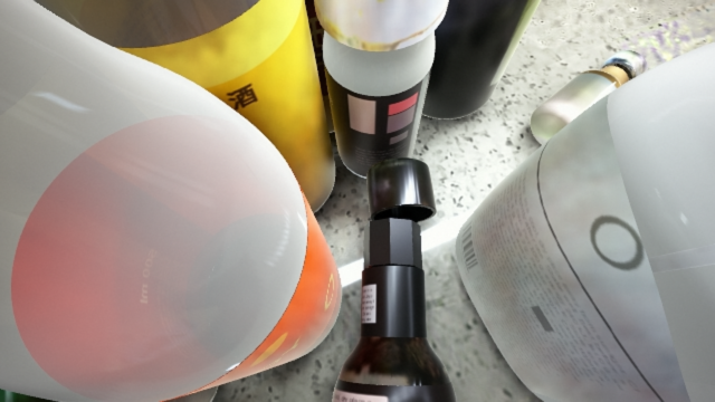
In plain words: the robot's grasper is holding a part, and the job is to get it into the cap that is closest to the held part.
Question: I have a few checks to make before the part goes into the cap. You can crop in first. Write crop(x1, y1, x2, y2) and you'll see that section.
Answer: crop(190, 92, 500, 402)
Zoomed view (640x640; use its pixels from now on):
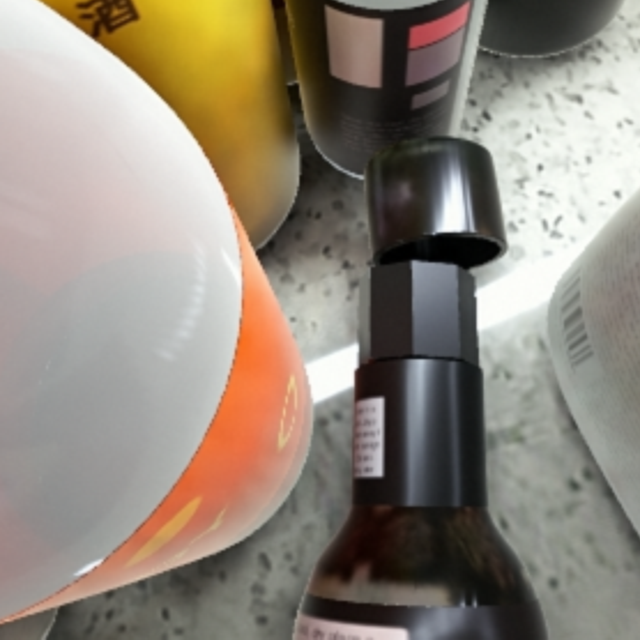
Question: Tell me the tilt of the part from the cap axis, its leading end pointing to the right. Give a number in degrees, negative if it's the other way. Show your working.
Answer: Leading end at [416, 278]
50 mm back along its center line: [419, 497]
If it were straight, that would be at [438, 496]
The difference has a component of 18.8 px to the left
At about 4.55 px/mm, that's 18.8 / 4.55 = 4.1 mm
Its back end leans asin(4.1 / 50) = 5° that way, so its leading end points to the right
Answer: 5
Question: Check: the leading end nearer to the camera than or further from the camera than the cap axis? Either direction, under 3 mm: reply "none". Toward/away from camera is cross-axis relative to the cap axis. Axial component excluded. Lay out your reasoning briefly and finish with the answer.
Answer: Leading end at [416, 278], cap at [439, 255]
Gap along the axis ≈ 4.7 mm
Pushed straight in, it lands at [414, 260]
Its miss has a component of 1.8 px further from the camera
Scale that way ≈ 1.16 px/mm
Offset = 1.8 / 1.16 = 1.6 mm
Answer: none
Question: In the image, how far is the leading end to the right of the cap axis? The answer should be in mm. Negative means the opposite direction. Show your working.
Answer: Leading end at [416, 278], cap at [439, 255]
Gap along the axis ≈ 4.7 mm
Pushed straight in, it lands at [414, 260]
Its miss has a component of 25.2 px to the left
Scale that way ≈ 4.12 px/mm
Offset = 25.2 / 4.12 = 6.1 mm
Answer: -6.1
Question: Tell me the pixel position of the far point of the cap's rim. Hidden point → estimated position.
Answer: [440, 272]
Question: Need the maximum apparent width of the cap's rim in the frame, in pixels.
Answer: 123 px
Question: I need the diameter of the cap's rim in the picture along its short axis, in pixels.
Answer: 35 px
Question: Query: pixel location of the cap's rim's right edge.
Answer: [501, 249]
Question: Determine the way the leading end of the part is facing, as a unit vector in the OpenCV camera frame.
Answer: [0.02, -0.93, 0.35]
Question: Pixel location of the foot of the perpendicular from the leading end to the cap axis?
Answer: [441, 274]
